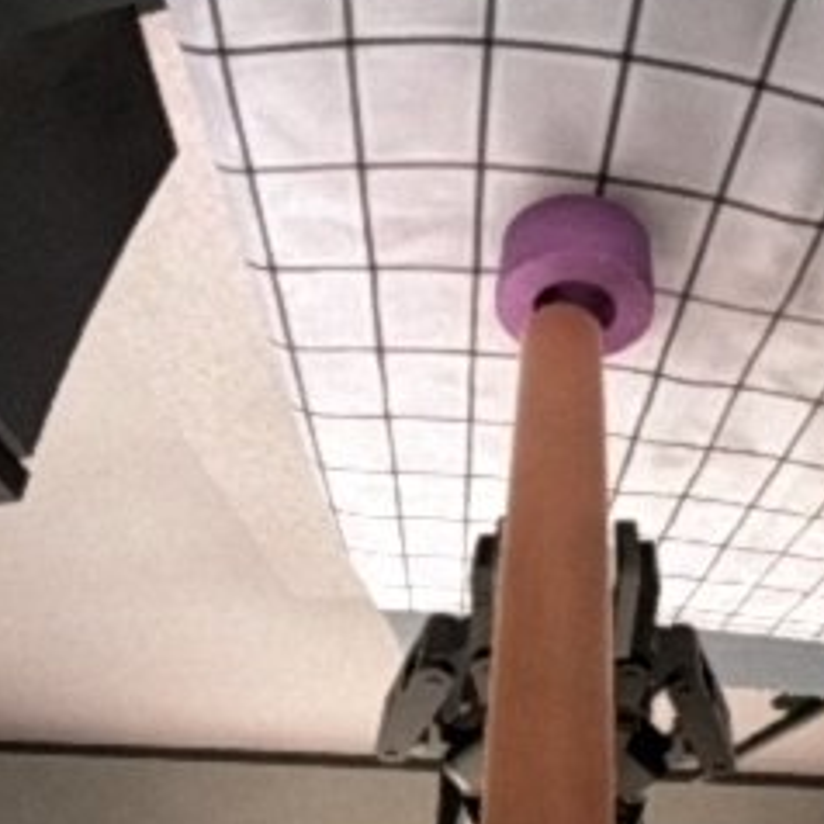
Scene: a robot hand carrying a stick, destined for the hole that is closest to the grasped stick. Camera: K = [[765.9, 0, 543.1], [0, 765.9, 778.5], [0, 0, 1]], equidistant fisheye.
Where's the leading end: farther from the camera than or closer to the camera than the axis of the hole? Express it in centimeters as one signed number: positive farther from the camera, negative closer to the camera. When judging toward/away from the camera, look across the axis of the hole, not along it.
+0.2
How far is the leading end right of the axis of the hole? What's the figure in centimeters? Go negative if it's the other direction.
-0.4
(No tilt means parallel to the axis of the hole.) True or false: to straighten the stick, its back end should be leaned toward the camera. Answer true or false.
false
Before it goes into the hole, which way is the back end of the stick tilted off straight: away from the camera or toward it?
The back end is tilted 13° toward the camera.
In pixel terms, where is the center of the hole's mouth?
x=574, y=310
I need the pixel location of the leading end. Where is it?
x=561, y=334
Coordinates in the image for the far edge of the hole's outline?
x=573, y=338
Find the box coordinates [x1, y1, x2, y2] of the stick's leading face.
[522, 301, 601, 365]
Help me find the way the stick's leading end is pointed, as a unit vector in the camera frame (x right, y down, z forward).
[0.04, -0.91, 0.41]
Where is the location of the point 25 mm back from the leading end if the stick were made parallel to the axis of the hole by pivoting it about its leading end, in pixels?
x=559, y=390
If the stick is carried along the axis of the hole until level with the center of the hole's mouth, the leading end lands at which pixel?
x=562, y=314
